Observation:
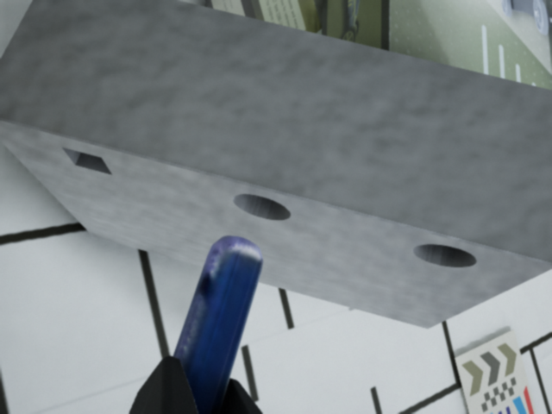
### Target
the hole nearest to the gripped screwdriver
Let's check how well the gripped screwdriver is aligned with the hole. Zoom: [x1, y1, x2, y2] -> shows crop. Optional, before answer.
[100, 124, 390, 414]
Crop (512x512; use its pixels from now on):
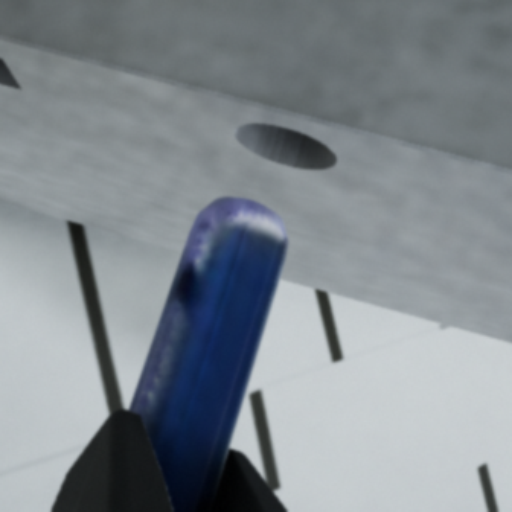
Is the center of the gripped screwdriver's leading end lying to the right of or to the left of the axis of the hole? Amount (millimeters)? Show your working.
Leading end at (250, 206), hole at (285, 147)
Gap along the axis ≈ 10.5 mm
Pushed straight in, it lands at (270, 142)
Its miss has a component of 16.1 px to the left
Scale that way ≈ 6.56 px/mm
Offset = 16.1 / 6.56 = 2.5 mm
Final answer: 2.5 mm left
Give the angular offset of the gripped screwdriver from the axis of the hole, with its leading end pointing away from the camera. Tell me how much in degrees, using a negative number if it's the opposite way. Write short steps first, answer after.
If it were straight, the gripped screwdriver would be seen about 74° from end-on
It's seen about 70° from end-on
Its tail end leans 74 - 70 = 4° nearer to the camera, so its leading end points further from the camera
Final answer: 4
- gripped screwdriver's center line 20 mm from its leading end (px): (209, 334)
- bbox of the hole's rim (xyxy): [234, 123, 337, 169]
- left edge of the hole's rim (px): (234, 131)
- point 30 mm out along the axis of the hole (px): (227, 338)
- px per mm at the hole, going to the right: 6.6
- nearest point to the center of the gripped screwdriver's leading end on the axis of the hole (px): (266, 211)
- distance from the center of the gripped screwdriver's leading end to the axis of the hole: 2.5 mm
